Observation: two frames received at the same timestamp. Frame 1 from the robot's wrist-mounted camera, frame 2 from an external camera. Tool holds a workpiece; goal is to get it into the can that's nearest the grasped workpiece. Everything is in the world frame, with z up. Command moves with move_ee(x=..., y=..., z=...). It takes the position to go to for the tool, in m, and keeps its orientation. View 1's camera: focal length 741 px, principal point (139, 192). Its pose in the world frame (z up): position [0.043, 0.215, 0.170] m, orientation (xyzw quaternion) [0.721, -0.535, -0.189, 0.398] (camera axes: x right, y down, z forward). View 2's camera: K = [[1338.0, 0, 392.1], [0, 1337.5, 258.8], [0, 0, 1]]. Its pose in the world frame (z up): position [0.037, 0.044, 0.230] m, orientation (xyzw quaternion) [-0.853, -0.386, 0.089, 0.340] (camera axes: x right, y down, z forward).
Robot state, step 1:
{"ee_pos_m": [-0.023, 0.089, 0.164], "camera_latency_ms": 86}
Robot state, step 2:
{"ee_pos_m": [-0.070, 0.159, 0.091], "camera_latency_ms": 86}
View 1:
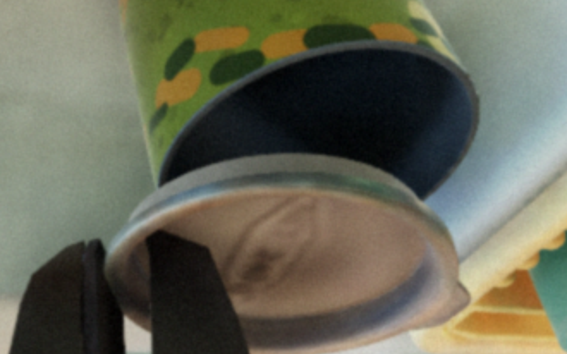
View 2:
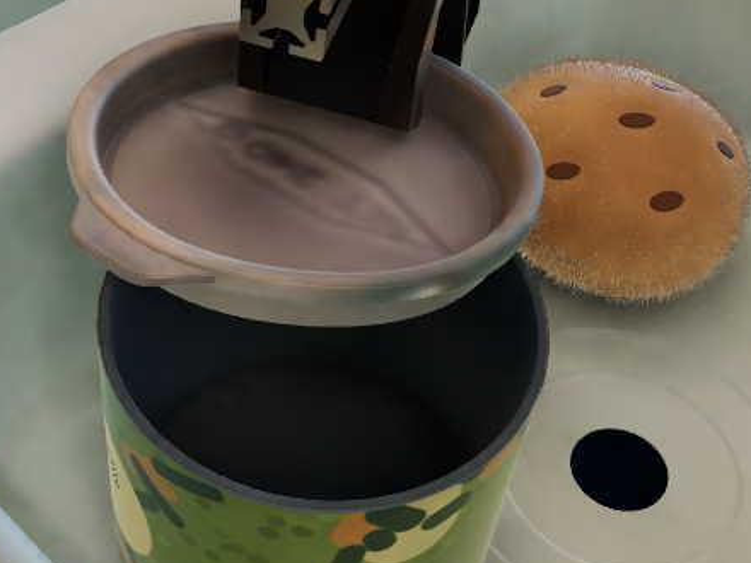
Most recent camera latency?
86 ms
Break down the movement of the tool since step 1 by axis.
[-0.047, 0.070, -0.073]
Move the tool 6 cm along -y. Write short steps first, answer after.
Now at [-0.070, 0.159, 0.091]
Move by [0.000, -0.060, 0.000]
x: -0.070 + 0.000 = -0.070
y: 0.159 - 0.060 = 0.099
z: 0.091 + 0.000 = 0.091
Answer: move_ee(x=-0.070, y=0.099, z=0.091)
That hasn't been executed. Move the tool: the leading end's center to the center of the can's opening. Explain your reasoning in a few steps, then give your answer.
Now at [-0.070, 0.159, 0.091]
Move by [0.013, -0.006, -0.010]
x: -0.070 + 0.013 = -0.057
y: 0.159 - 0.006 = 0.153
z: 0.091 - 0.010 = 0.081
Answer: move_ee(x=-0.057, y=0.153, z=0.081)
